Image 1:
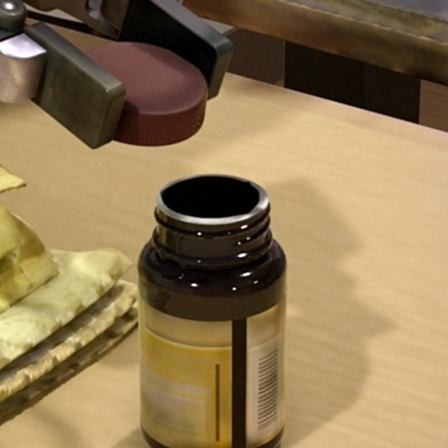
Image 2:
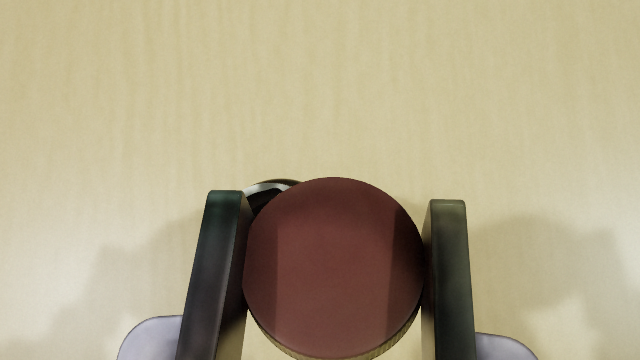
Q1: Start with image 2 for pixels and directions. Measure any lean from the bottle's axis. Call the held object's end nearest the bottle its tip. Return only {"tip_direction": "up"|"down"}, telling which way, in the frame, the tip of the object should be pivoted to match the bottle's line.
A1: {"tip_direction": "up"}
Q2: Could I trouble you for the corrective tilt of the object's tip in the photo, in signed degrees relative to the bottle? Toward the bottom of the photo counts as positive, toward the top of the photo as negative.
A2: -14°
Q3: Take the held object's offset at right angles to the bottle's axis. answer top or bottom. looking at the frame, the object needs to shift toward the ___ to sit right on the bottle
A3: top
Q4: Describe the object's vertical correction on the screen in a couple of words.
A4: Move it up
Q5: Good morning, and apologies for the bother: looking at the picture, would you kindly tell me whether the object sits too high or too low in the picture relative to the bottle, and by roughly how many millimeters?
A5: Too low, by 11 mm
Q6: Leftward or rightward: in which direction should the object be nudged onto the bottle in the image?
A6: Leftward
